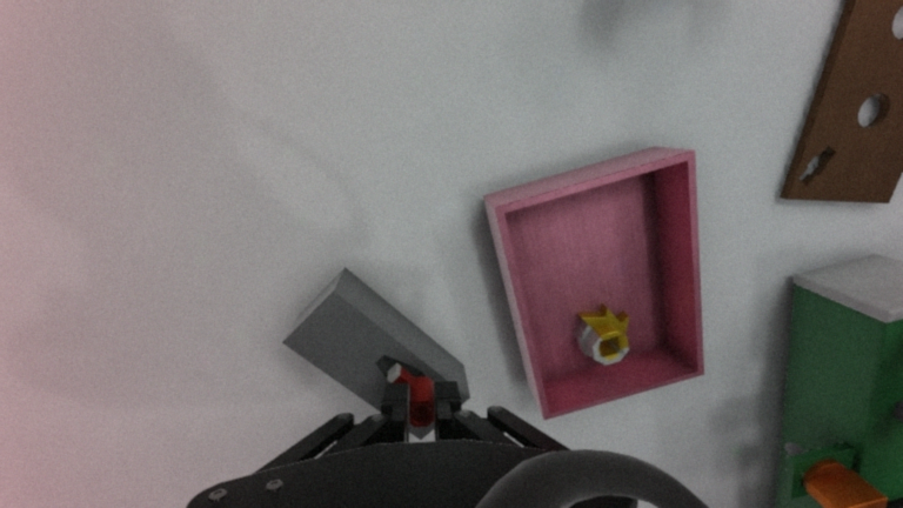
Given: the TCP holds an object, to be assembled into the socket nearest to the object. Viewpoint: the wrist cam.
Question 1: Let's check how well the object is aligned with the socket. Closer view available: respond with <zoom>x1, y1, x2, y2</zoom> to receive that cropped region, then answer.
<zoom>340, 310, 470, 440</zoom>
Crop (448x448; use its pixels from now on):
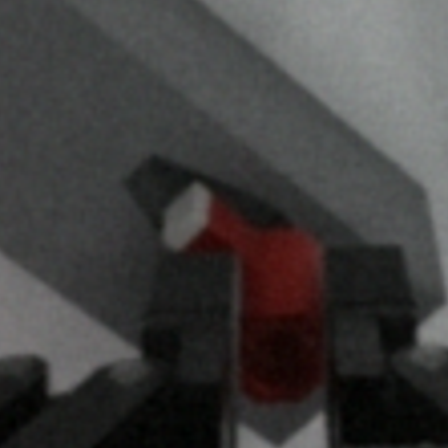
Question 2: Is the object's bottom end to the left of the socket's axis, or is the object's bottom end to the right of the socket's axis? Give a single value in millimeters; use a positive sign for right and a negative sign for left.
4.9
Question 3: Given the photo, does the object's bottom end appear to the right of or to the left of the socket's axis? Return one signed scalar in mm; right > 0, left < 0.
4.9
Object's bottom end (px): [249, 249]
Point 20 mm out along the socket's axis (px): [202, 344]
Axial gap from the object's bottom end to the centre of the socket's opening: 4.4 mm
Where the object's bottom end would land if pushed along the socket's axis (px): [249, 225]
